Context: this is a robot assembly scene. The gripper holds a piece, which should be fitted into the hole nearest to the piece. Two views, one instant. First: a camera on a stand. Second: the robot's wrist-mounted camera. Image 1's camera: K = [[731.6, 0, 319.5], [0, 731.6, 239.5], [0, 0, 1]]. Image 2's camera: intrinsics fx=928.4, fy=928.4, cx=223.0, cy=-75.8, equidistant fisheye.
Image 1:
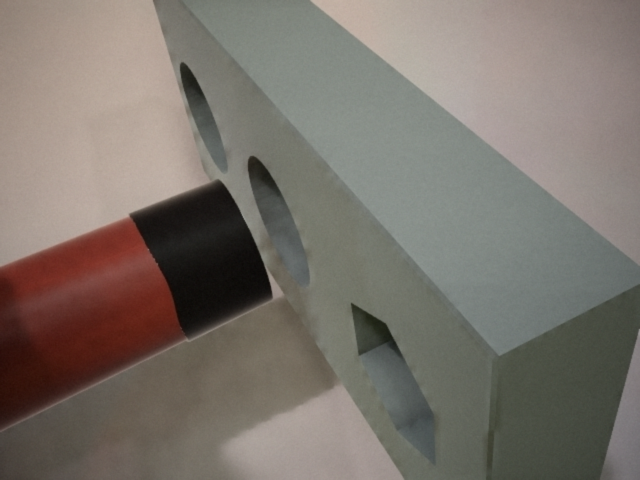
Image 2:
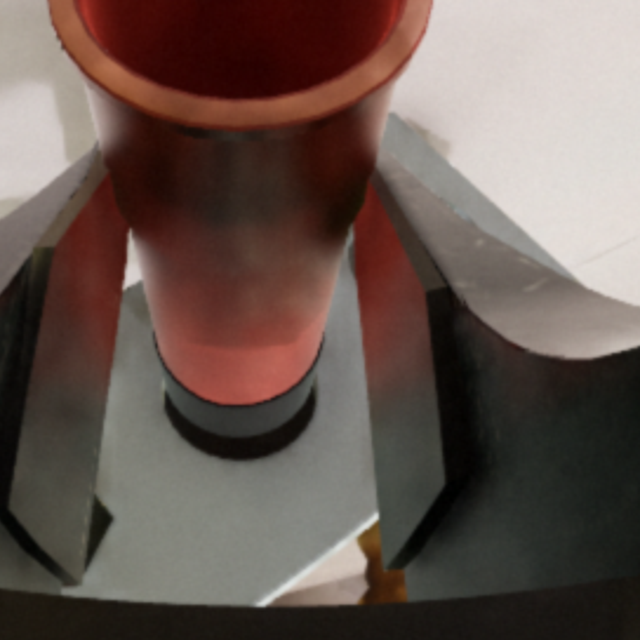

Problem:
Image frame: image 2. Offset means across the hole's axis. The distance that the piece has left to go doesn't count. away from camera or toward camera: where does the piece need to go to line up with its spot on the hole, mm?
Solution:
toward camera, 1.7 mm
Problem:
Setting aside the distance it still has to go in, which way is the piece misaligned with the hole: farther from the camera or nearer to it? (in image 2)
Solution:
Farther
